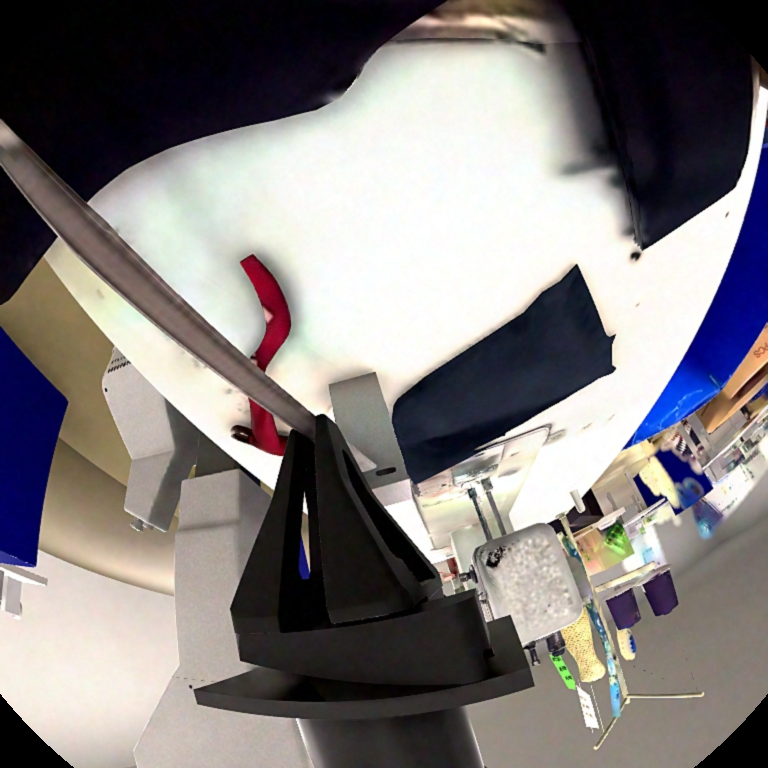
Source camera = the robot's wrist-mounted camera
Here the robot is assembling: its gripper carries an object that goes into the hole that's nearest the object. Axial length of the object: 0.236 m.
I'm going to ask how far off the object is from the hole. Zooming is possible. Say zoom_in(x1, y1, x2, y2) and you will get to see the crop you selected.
zoom_in(320, 420, 420, 520)
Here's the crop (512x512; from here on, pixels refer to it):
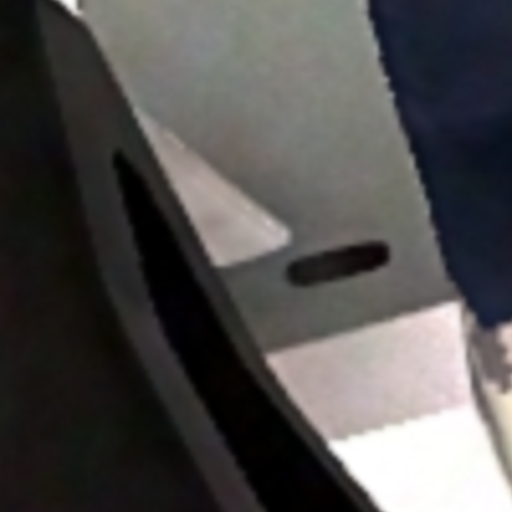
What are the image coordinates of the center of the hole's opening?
(337, 263)
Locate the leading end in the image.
(249, 250)
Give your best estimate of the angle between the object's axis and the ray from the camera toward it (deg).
23
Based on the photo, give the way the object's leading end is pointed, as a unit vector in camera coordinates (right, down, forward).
[0.28, 0.45, 0.85]
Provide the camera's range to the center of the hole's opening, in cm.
21.3 cm
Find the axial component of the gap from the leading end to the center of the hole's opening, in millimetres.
12.0
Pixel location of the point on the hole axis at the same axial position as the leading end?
(325, 221)
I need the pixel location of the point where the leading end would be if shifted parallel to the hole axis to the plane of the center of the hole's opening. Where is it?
(265, 291)
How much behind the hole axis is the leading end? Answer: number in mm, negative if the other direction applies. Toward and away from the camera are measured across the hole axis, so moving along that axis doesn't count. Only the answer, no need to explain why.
-0.5
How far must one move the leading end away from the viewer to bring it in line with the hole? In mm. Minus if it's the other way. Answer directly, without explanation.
0.5
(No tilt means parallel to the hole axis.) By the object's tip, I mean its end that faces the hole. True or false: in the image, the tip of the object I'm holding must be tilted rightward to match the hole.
False
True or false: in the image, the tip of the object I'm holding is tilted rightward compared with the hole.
True
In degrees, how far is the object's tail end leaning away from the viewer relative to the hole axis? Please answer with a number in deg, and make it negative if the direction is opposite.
-8
